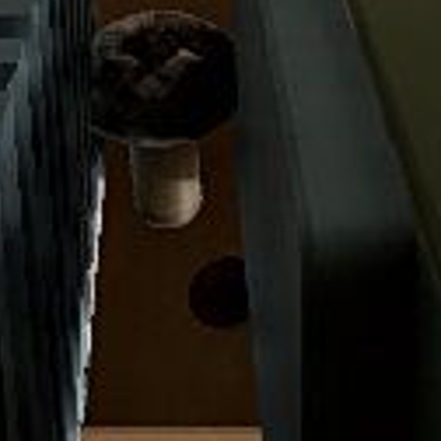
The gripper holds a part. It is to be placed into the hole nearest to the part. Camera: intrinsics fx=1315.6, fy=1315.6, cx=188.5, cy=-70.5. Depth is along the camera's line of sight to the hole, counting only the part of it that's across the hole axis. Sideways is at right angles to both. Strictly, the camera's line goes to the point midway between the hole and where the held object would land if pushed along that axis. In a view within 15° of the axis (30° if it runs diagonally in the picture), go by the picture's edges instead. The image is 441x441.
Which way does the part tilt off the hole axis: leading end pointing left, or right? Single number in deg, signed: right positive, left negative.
-16
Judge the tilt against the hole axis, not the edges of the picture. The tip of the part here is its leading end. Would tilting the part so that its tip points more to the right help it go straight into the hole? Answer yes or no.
yes
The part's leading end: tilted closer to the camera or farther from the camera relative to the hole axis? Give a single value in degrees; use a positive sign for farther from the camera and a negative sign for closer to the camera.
-2
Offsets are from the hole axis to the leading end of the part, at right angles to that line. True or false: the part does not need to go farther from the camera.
False
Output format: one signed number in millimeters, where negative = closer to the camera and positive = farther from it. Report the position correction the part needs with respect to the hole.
2
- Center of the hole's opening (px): (225, 291)
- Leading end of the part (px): (168, 205)
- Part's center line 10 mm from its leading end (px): (158, 90)
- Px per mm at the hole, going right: 13.9
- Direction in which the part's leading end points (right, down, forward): [0.05, 0.80, 0.60]
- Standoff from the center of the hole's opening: 15 mm
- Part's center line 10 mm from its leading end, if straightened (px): (117, 112)
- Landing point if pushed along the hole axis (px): (231, 321)
